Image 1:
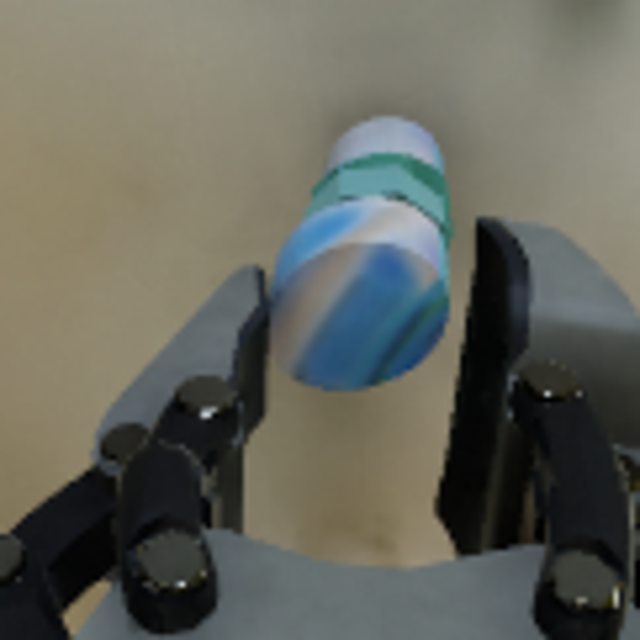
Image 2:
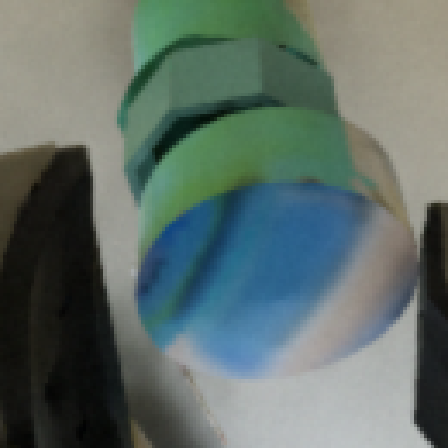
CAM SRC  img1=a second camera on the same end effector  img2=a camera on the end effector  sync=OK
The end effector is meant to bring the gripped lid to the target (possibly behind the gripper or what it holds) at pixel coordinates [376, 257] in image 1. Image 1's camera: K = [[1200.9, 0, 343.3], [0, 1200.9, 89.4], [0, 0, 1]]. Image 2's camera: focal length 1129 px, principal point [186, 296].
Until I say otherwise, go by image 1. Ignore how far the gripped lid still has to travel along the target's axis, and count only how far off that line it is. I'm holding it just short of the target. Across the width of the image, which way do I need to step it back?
To the right.

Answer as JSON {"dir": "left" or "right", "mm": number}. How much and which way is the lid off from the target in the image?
{"dir": "left", "mm": 3}

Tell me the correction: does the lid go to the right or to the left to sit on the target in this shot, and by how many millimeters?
To the right, 3 millimeters

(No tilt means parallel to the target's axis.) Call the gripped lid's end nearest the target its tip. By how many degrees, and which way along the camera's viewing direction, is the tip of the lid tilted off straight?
5° toward the camera
